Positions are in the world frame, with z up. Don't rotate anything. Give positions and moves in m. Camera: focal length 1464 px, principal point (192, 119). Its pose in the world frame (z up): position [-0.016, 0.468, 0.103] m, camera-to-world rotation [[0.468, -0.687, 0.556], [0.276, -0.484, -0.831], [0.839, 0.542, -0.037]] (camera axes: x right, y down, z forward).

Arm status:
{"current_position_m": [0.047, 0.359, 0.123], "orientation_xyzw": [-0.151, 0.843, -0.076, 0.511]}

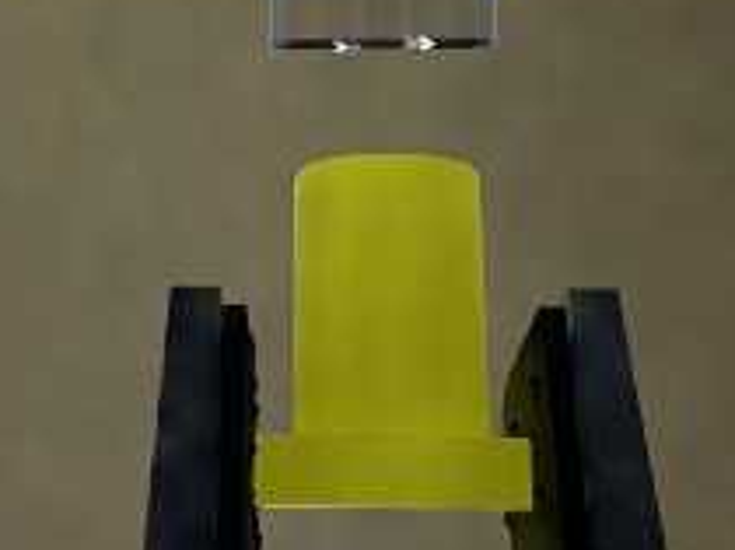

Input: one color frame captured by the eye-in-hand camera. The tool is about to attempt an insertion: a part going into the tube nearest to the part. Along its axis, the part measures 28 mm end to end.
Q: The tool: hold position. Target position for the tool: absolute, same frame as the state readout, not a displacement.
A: [0.047, 0.359, 0.123]

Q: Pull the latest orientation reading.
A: [-0.151, 0.843, -0.076, 0.511]
